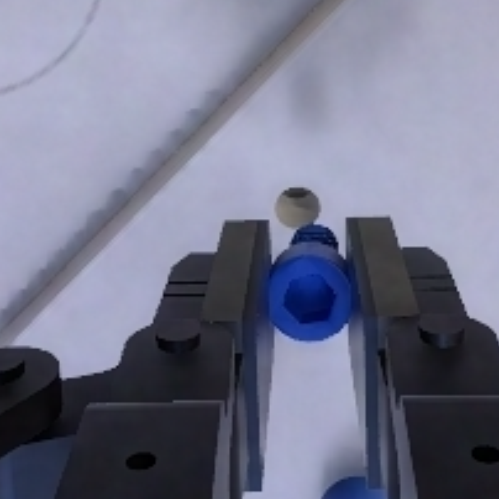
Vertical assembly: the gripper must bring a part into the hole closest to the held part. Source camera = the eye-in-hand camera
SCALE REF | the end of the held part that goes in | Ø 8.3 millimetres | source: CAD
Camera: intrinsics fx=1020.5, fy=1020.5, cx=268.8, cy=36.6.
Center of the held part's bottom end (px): [314, 246]
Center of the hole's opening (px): [297, 208]
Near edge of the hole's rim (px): [296, 187]
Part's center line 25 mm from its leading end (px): [309, 293]
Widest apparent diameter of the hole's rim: 45 px
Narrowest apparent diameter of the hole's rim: 41 px
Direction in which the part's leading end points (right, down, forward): [0.07, -0.07, 0.99]
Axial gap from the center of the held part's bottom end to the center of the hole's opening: 27.5 mm
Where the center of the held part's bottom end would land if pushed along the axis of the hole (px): [308, 180]
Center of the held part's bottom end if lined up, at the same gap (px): [301, 278]
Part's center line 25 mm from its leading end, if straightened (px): [321, 327]
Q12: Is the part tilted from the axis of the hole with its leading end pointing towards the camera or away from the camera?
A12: Away
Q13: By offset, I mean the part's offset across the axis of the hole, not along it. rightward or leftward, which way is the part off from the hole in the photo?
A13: rightward
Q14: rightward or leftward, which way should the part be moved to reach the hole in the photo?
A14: leftward
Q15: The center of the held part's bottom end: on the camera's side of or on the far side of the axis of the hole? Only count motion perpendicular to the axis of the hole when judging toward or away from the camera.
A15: Camera's side
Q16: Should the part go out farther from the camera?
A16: Yes
